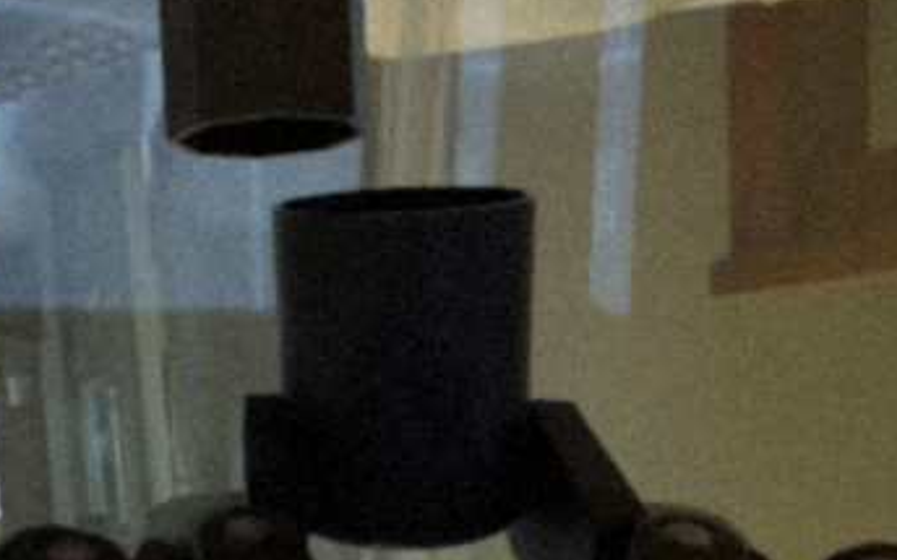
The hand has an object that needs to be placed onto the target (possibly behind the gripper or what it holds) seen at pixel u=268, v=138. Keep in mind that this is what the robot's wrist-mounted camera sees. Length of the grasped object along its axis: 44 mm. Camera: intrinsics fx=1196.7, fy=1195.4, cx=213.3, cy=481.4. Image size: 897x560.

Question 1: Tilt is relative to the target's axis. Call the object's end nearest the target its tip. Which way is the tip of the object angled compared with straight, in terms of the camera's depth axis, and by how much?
Toward the camera, 14°
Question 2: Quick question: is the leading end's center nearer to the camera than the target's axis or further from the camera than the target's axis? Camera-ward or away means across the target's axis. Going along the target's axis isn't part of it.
Nearer
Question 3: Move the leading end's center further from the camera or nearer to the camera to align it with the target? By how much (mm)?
10.5 mm further
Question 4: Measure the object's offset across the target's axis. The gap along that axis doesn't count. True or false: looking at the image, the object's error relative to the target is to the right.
True
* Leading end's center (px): (401, 199)
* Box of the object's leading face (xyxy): [270, 185, 536, 215]
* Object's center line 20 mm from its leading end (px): (402, 347)
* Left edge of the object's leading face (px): (270, 206)
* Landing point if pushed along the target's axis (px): (397, 110)
